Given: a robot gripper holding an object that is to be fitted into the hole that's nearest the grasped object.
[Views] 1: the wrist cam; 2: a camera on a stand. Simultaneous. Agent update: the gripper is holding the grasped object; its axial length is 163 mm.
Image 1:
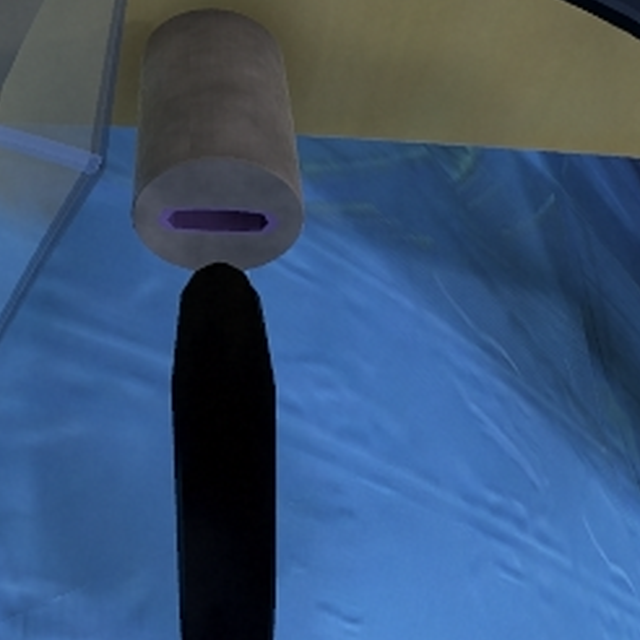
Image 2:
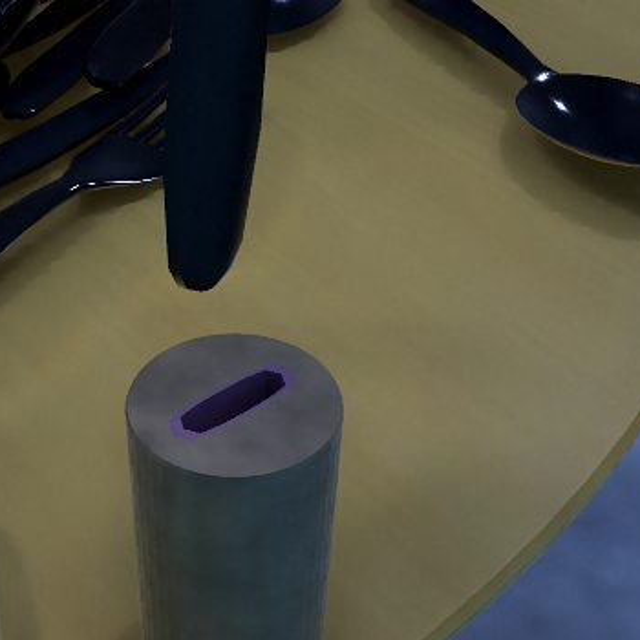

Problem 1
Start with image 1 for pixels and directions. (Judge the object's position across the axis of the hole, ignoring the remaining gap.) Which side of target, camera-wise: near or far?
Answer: Near.
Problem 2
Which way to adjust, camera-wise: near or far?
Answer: Far.
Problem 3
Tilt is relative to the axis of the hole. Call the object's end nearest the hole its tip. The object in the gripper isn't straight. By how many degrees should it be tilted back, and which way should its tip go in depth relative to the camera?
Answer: 4°, tip away from the camera
